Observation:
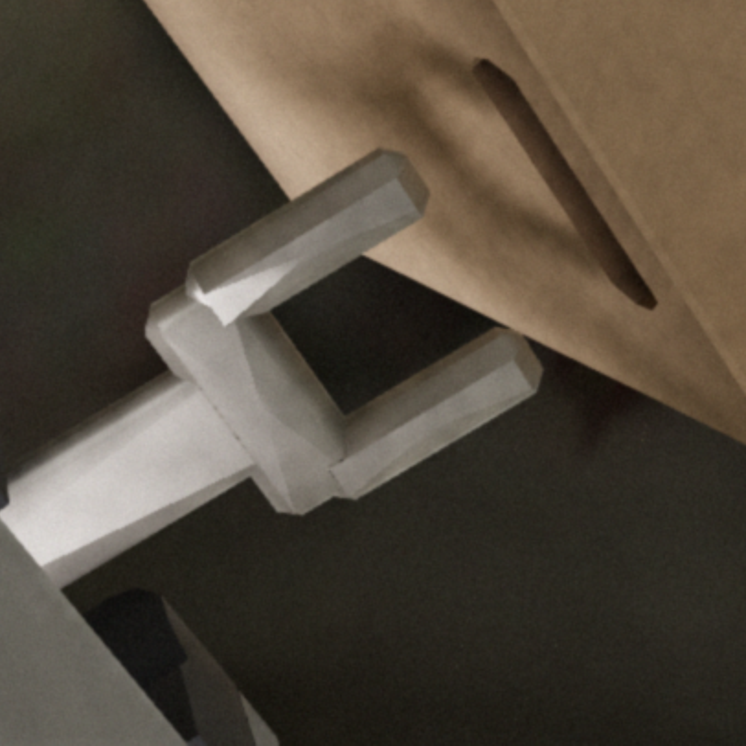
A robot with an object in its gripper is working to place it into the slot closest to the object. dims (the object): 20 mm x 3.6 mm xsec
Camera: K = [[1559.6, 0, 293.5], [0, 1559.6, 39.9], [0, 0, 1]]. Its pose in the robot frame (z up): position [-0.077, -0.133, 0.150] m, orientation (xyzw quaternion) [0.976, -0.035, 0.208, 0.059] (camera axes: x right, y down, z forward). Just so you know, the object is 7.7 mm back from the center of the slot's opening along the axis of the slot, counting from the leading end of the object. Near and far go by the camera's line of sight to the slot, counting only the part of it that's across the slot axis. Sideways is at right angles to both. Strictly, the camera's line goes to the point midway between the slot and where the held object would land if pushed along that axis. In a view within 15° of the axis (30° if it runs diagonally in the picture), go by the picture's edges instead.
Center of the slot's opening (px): [565, 187]
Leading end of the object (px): [476, 263]
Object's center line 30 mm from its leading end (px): [73, 505]
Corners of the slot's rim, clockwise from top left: [460, 53], [502, 62], [667, 317], [621, 298]
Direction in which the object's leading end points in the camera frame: [0.85, -0.52, -0.06]
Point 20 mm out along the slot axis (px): [337, 402]
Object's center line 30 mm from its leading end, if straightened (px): [109, 609]
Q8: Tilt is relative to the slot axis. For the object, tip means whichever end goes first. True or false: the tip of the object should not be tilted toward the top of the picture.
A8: False
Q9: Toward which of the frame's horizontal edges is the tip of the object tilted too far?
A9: Toward the bottom edge
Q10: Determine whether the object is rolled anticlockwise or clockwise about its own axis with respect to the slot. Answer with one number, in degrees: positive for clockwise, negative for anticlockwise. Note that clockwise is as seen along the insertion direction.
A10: +1
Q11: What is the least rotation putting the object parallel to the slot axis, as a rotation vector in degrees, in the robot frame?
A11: [-11, 17, 2]
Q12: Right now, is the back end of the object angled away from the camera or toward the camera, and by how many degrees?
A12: Away from the camera, 17 degrees
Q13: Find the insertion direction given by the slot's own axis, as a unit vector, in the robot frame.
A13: [0.83, 0.55, 0.00]
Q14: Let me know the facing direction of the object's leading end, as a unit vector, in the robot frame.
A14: [0.80, 0.49, 0.35]
